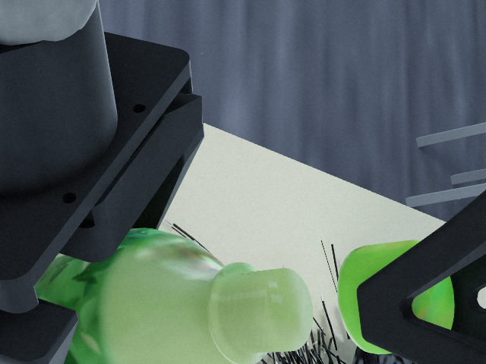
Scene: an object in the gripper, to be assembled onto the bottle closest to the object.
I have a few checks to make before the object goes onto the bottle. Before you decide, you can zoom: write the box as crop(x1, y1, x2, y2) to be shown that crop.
crop(170, 84, 450, 364)
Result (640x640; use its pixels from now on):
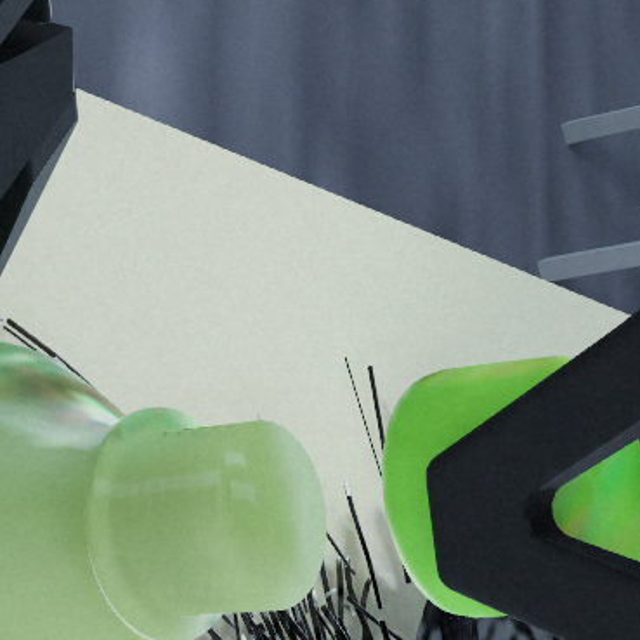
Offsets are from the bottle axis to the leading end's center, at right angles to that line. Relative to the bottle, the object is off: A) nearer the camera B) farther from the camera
B
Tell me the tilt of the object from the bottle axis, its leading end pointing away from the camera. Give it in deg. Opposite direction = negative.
1
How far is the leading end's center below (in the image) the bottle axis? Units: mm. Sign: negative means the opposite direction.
0
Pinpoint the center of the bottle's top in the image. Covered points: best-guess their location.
(271, 514)
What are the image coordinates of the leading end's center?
(454, 493)
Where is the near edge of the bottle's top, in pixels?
(211, 521)
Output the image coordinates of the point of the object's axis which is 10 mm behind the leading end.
(523, 484)
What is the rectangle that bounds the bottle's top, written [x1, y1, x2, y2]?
[211, 419, 327, 610]
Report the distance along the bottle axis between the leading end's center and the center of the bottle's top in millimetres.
25 mm
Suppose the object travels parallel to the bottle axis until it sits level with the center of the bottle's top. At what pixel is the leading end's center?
(291, 510)
